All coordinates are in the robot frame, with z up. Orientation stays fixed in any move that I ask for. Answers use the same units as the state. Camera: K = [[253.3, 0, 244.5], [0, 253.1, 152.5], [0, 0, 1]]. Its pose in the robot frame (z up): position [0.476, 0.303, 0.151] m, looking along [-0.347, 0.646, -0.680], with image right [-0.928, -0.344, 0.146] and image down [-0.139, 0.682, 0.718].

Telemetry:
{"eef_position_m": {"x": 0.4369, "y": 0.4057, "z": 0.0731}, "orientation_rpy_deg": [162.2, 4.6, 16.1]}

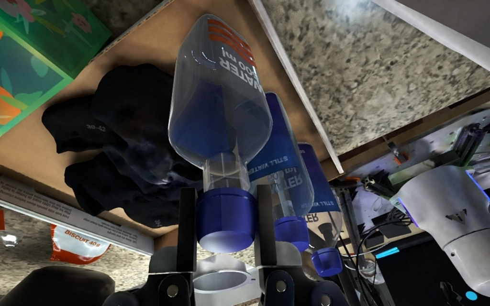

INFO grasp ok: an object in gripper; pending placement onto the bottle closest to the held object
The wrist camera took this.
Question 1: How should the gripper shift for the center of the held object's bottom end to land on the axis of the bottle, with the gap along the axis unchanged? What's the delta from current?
{"x": -0.0024, "y": 0.0018, "z": 0.0000}

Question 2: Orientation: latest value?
[162.2, 4.6, 16.1]

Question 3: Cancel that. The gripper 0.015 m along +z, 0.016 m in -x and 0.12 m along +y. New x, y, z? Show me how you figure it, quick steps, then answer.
Now at {"x": 0.4369, "y": 0.4057, "z": 0.0731}
Move by {"x": -0.0160, "y": 0.1200, "z": 0.0150}
x: 0.4369 - 0.0160 = 0.4209
y: 0.4057 + 0.1200 = 0.5257
z: 0.0731 + 0.0150 = 0.0881
=> {"x": 0.4209, "y": 0.5257, "z": 0.0881}
